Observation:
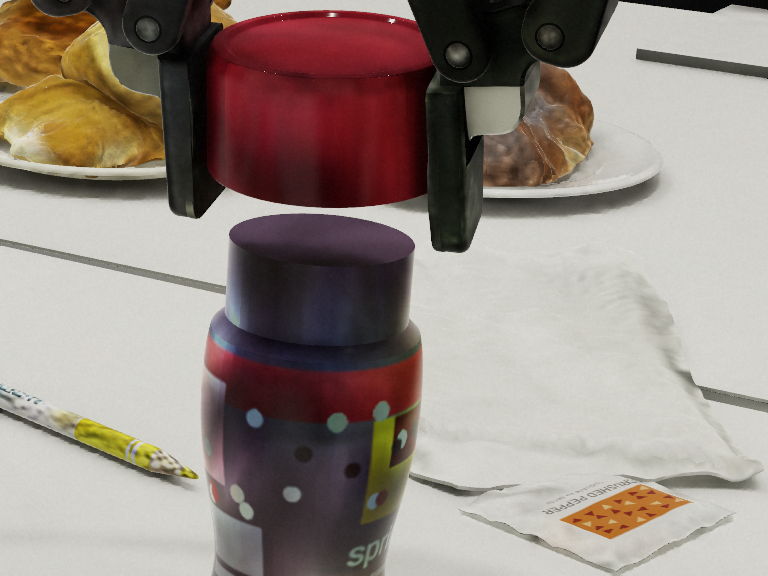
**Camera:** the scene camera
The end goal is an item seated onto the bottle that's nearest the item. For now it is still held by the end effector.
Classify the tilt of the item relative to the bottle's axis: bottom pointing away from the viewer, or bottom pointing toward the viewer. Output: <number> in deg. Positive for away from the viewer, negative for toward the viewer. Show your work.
If it were straight, the item would be seen about 76° from end-on
It's seen about 70° from end-on
Its rear end leans 76 - 70 = 6° toward the viewer, so its bottom points away from the viewer
Final answer: 6

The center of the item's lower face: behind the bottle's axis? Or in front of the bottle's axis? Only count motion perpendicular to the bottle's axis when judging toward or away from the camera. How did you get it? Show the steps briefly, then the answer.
Bottom at (330, 165), bottle at (321, 237)
Gap along the axis ≈ 22.0 mm
Pushed straight on, it lands at (324, 265)
Its miss has a component of 27.2 px toward the viewer
Scale that way ≈ 1.29 px/mm
Offset = 27.2 / 1.29 = 21.1 mm
Final answer: in front

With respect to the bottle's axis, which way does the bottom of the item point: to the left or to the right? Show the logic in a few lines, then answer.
Bottom at (330, 165)
20 mm back along its center line: (332, 75)
If it were straight, that would be at (335, 73)
The difference has a component of 2.9 px to the left
At about 4.79 px/mm, that's 2.9 / 4.79 = 0.6 mm
Its rear end leans asin(0.6 / 20) = 2° that way, so its bottom points to the right
Final answer: right
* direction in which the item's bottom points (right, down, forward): [-0.03, 0.92, 0.40]
